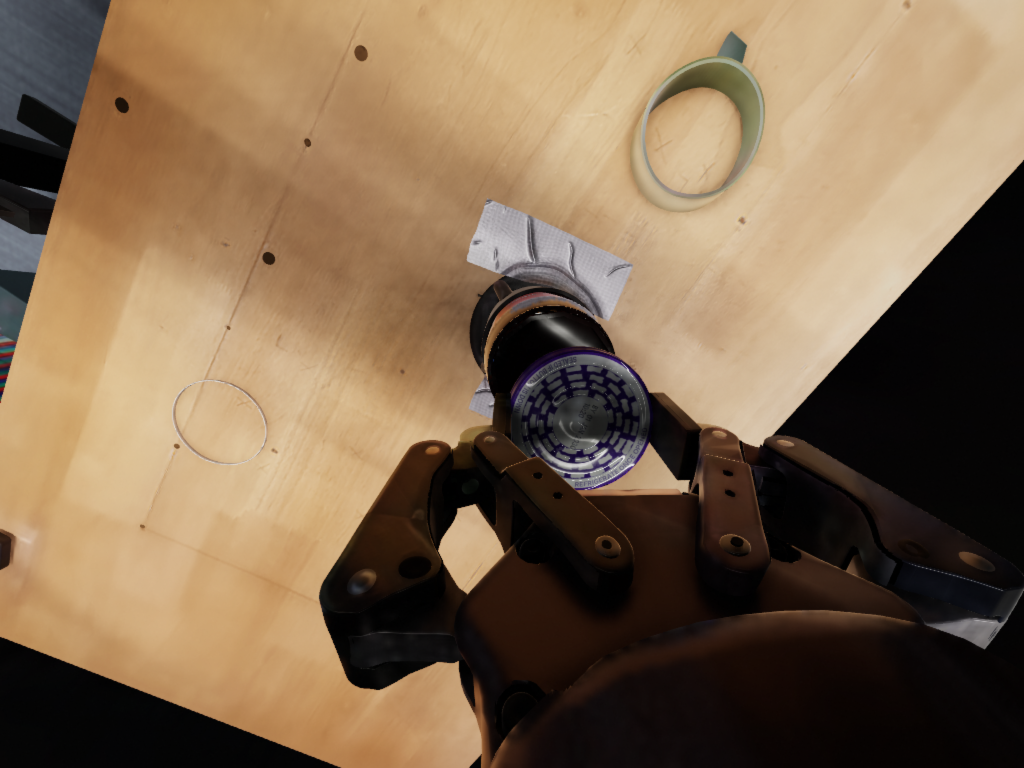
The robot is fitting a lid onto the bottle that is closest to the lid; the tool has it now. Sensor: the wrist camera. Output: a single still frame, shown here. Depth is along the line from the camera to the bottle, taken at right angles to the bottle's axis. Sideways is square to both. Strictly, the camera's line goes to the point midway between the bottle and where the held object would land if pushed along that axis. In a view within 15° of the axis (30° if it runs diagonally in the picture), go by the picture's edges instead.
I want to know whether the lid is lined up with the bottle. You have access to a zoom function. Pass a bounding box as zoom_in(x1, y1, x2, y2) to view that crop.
zoom_in(460, 200, 760, 500)
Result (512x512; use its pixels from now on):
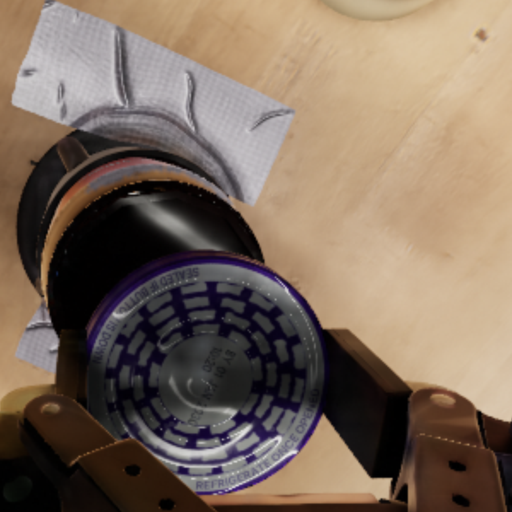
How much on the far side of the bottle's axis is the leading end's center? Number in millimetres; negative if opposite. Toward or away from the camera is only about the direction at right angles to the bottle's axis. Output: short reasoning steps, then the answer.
Leading end at (199, 372), bottle at (160, 300)
Gap along the axis ≈ 8.5 mm
Pushed straight on, it lands at (194, 361)
Its miss has a component of 69.6 px away from the camera
Scale that way ≈ 3.34 px/mm
Offset = 69.6 / 3.34 = 20.8 mm
Final answer: 20.8
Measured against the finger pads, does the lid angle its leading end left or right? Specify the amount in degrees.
0°
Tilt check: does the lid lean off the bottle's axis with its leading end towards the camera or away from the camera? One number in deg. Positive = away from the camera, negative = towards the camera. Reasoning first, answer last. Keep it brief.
If it were straight, the lid would be seen about 24° from end-on
It's seen about 20° from end-on
Its tail end leans 24 - 20 = 4° towards the camera, so its leading end points away from the camera
Final answer: 4
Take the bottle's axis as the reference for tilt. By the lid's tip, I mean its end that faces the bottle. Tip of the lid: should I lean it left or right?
Right.
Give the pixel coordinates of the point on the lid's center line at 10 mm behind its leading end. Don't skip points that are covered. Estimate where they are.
(207, 383)
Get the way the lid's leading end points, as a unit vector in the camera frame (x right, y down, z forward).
[-0.02, -0.20, 0.98]
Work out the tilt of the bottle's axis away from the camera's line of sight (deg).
16
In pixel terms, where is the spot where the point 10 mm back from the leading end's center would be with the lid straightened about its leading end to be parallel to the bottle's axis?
(206, 386)
